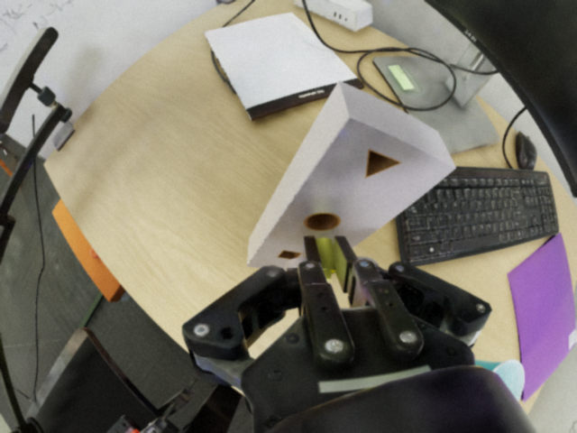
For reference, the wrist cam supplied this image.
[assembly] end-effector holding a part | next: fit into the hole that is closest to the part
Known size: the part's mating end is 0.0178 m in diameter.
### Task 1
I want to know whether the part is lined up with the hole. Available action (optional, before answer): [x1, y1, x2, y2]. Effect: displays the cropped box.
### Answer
[270, 180, 380, 290]
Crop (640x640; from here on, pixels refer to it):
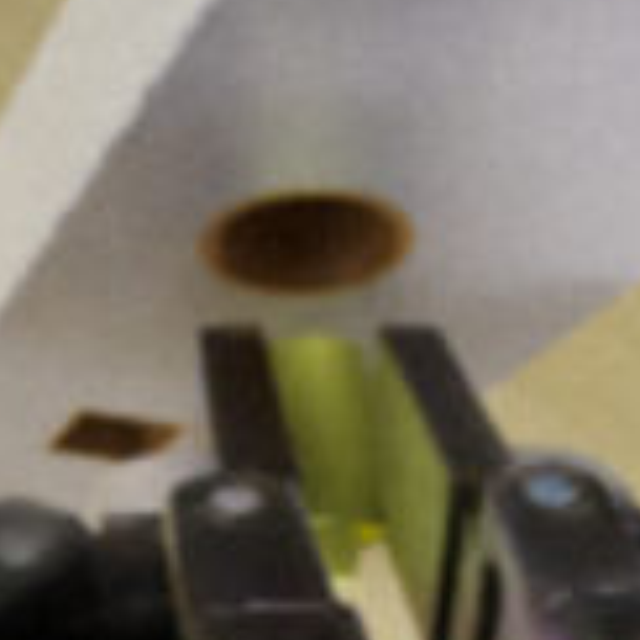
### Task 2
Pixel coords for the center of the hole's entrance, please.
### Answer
(307,245)
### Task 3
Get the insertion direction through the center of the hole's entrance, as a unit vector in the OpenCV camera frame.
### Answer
[0.01, -0.86, 0.52]
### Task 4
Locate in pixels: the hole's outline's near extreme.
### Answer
(304,195)
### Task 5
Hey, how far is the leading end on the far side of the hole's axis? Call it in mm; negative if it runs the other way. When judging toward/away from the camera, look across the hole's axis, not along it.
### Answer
15
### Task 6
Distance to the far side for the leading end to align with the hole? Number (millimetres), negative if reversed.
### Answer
-15
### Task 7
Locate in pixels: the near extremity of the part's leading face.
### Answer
(305,335)
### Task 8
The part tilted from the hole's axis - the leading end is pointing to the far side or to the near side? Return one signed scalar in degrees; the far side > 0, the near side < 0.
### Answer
-5
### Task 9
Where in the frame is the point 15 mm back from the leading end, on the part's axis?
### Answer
(314,477)
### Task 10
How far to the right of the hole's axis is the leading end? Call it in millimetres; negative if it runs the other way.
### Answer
-1
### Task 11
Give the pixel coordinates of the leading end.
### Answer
(307,358)
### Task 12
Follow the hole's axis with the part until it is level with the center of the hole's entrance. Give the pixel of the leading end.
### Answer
(304,306)
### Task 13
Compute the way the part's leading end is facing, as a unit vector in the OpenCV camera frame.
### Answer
[-0.01, -0.89, 0.45]
